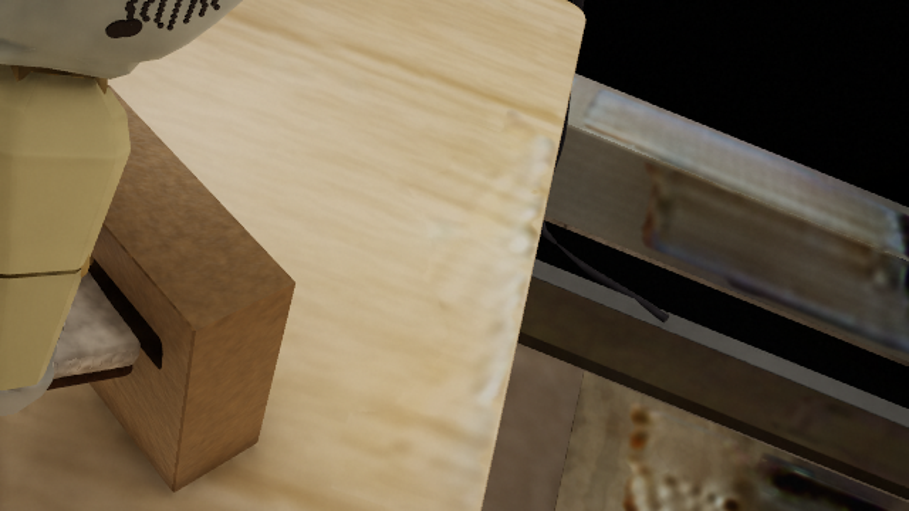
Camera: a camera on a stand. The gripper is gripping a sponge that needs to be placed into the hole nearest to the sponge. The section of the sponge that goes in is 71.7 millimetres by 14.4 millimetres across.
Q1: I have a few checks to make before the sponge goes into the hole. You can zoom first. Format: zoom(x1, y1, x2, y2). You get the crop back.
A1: zoom(0, 160, 250, 410)
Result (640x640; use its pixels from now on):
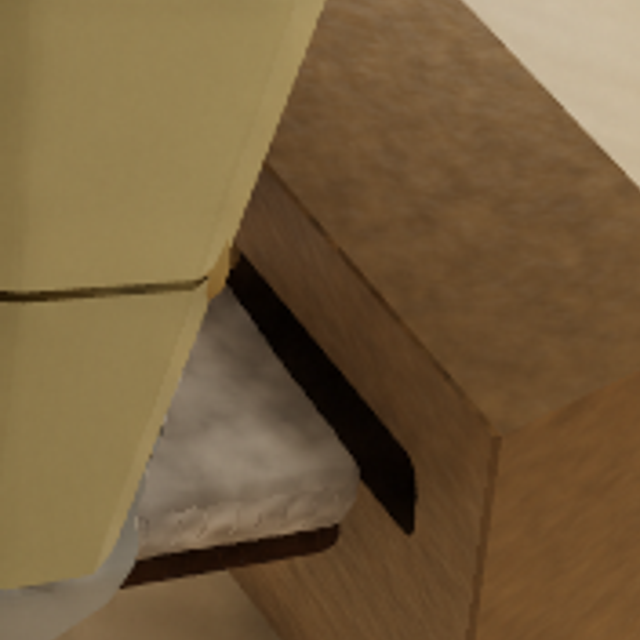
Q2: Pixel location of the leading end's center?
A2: (236, 335)
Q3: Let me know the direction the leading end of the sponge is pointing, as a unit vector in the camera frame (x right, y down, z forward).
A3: [0.59, -0.06, 0.80]
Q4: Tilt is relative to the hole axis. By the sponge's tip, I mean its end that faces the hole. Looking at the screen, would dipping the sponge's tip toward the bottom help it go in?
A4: No
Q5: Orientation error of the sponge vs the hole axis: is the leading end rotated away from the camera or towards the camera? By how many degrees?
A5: 14° away
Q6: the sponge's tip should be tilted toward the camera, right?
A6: yes
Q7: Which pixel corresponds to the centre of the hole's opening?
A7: (264, 321)
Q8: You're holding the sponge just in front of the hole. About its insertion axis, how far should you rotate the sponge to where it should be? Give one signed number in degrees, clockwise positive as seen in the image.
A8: +2°
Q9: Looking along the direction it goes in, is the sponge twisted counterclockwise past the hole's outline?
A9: Yes.
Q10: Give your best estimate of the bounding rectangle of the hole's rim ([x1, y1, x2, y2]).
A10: [123, 109, 420, 543]
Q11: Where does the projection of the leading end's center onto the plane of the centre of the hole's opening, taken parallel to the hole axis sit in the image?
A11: (265, 323)
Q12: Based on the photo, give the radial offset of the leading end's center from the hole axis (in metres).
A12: 0.0003
